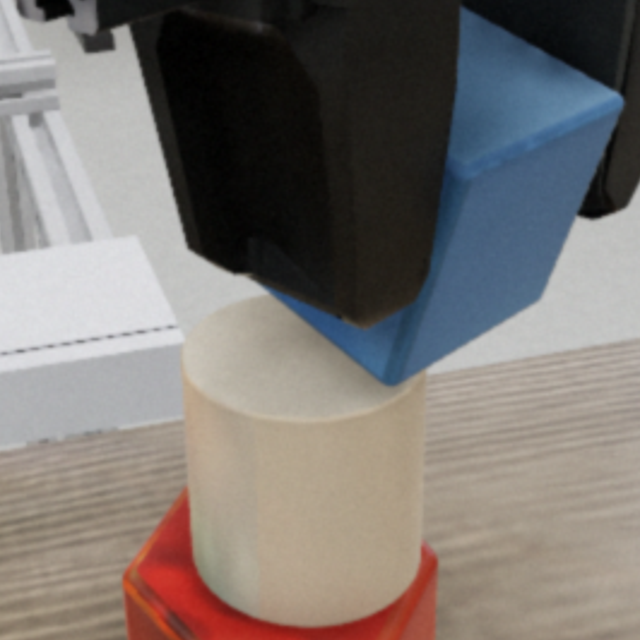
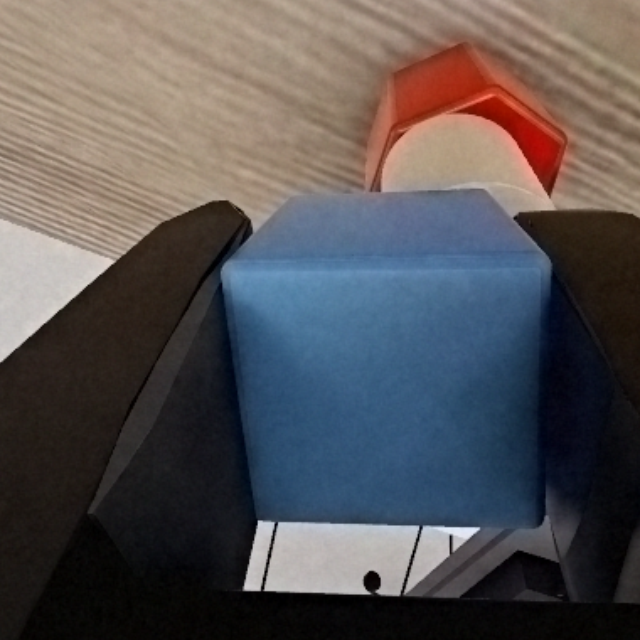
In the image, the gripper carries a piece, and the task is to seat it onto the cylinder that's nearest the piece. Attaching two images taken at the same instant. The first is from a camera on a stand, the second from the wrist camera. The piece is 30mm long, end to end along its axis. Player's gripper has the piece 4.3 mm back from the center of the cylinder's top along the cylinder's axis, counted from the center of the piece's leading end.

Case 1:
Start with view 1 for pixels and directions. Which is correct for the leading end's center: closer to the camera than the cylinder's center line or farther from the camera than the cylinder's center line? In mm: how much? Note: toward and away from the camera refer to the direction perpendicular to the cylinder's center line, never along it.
farther, 9.6 mm

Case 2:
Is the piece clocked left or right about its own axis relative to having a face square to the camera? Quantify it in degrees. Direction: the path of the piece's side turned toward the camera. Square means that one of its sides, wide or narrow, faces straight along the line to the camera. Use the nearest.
left, 30°

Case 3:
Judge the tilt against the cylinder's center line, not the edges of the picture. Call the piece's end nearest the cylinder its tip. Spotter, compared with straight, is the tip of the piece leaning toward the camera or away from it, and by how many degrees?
Away from the camera, 11°

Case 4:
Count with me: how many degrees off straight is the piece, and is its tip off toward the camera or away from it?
11 degrees, away from the camera.

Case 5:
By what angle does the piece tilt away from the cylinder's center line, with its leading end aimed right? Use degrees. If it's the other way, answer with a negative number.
-13

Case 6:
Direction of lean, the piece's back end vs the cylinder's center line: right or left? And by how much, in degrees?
right, 13°

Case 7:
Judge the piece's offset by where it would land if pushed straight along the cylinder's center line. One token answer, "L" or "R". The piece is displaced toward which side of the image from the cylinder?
R
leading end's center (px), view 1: (379,277)
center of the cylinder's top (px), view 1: (302,347)
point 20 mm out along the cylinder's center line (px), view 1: (299,192)
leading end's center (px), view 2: (389,283)
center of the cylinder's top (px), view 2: (474,266)
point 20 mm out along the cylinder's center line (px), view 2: (501,365)
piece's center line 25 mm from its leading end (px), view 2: (387,375)
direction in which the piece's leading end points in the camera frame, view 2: [0.10, -0.23, 0.97]
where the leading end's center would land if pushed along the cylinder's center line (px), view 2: (389,266)
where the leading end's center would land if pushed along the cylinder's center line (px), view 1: (379,308)
